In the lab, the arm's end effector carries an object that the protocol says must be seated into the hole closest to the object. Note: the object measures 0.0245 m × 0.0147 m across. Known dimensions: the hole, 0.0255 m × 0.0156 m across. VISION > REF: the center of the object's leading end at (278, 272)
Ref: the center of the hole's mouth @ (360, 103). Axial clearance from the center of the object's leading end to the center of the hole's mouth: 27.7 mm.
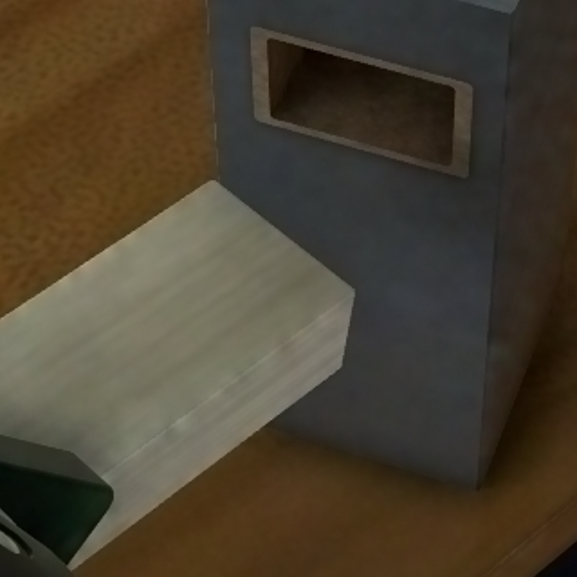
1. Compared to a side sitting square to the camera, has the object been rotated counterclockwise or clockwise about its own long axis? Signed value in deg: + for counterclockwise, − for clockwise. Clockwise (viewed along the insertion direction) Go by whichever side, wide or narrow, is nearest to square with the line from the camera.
29.0
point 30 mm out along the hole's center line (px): (276, 276)
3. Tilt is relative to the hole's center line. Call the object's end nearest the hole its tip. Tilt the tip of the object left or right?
Left
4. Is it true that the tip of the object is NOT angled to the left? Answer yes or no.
yes
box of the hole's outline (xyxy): [266, 37, 455, 167]
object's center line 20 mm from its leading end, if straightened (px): (217, 398)
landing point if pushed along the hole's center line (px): (355, 113)
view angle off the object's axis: 58.0 deg
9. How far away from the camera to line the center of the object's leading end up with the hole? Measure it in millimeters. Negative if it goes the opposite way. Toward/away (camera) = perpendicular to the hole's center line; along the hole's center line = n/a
-2.4
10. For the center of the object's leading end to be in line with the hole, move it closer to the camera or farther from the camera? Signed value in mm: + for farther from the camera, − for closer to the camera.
-2.4
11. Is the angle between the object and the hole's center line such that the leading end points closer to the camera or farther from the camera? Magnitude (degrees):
1.4 deg farther
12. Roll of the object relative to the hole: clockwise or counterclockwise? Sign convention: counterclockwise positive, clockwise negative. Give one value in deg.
-3.7
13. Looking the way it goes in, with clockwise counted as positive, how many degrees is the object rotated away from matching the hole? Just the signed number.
+3.7
